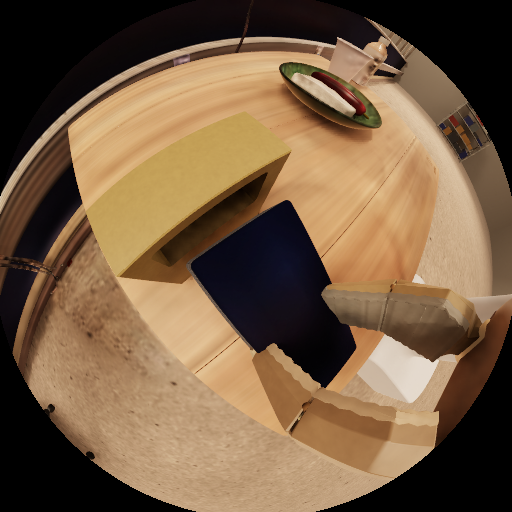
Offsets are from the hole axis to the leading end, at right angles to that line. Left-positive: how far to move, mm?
5.2 mm
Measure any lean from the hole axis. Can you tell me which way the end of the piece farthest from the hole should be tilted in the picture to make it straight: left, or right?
Right
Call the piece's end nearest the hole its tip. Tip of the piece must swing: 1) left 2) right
1
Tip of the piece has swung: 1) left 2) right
2
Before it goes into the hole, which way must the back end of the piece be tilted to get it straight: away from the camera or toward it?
The back end must be tilted 14° toward the camera.
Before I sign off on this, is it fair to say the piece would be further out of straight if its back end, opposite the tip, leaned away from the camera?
Yes
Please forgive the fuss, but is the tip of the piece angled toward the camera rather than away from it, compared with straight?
Yes
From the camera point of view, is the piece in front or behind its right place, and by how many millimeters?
Behind, 9.3 mm
